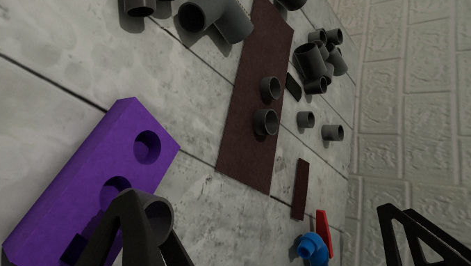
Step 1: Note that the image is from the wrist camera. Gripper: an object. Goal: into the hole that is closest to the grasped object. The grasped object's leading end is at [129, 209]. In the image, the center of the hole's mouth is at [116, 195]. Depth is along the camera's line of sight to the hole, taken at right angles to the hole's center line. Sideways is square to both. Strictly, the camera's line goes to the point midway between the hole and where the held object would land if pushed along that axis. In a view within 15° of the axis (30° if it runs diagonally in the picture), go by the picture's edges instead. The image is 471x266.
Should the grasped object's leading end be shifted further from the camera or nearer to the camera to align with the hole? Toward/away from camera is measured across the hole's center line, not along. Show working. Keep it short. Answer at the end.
Leading end at [129, 209], hole at [116, 195]
Gap along the axis ≈ 21.5 mm
Pushed straight in, it lands at [110, 200]
Its miss has a component of 3.8 px nearer to the camera
Scale that way ≈ 1.38 px/mm
Offset = 3.8 / 1.38 = 2.8 mm
Final answer: Further
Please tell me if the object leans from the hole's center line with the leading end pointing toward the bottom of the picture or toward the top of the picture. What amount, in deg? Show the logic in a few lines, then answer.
Leading end at [129, 209]
20 mm back along its center line: [151, 219]
If it were straight, that would be at [151, 219]
The difference has a component of 0.3 px toward the bottom of the picture
At about 2.22 px/mm, that's 0.3 / 2.22 = 0.1 mm
Its tail end leans asin(0.1 / 20) = 0° that way
Final answer: 0 degrees
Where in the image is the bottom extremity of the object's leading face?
[120, 231]
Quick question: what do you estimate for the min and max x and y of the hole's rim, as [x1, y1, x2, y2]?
[99, 176, 132, 215]
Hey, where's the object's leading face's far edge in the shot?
[144, 215]
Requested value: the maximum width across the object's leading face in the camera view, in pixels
45 px
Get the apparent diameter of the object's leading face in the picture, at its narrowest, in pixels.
34 px
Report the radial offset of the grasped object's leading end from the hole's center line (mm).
5.0 mm
